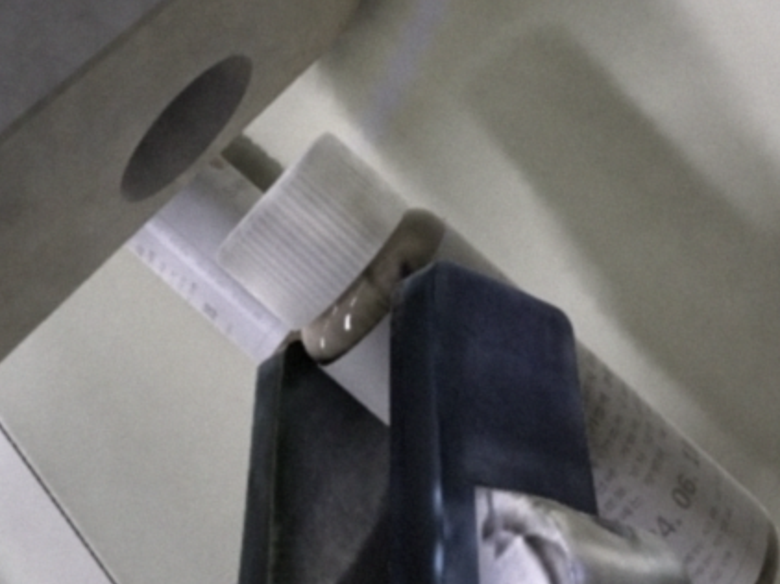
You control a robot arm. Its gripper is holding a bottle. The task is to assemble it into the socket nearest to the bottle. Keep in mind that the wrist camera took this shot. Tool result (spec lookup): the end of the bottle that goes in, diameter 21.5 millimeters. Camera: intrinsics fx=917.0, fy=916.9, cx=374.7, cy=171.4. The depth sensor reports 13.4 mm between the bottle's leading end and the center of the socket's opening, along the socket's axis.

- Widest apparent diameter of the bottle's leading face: 173 px
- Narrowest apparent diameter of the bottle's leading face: 6 px
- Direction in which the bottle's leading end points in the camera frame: [-0.74, -0.66, -0.10]
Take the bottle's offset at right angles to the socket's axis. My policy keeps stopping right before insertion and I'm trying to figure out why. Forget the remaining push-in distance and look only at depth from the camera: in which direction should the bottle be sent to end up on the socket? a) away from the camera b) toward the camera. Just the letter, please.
a
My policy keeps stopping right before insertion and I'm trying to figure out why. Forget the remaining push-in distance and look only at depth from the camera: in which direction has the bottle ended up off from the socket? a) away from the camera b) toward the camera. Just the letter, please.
b
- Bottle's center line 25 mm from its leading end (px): (419, 324)
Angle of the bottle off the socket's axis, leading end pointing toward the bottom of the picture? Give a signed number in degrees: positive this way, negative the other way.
-1
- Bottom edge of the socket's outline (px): (126, 202)
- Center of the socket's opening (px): (189, 129)
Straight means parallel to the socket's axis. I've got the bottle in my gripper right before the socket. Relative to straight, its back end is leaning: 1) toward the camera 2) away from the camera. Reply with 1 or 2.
2
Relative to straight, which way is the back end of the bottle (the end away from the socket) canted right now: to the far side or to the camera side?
Far side
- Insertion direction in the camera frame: [-0.77, -0.63, 0.12]
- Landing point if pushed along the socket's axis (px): (188, 124)
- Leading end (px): (269, 192)
